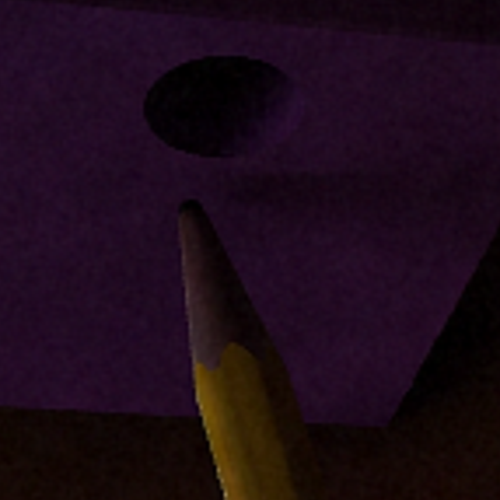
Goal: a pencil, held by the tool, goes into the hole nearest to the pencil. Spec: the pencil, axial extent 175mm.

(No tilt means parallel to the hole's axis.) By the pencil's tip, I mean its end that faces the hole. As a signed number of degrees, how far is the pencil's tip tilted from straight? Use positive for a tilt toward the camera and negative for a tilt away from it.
-3°

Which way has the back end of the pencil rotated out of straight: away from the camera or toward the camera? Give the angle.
Toward the camera, 3°

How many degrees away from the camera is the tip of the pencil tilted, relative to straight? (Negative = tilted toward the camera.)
3°

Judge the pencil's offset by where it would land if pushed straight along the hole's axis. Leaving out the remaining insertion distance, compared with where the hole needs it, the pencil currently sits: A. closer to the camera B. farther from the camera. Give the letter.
B

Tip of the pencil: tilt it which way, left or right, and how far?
12° to the right

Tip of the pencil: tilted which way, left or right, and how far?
12° to the left

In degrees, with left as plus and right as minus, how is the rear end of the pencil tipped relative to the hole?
-12°

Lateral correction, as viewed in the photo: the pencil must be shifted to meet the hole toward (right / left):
Right

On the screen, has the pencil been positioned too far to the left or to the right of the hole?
It has been positioned too far to the left.

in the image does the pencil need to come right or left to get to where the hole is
right
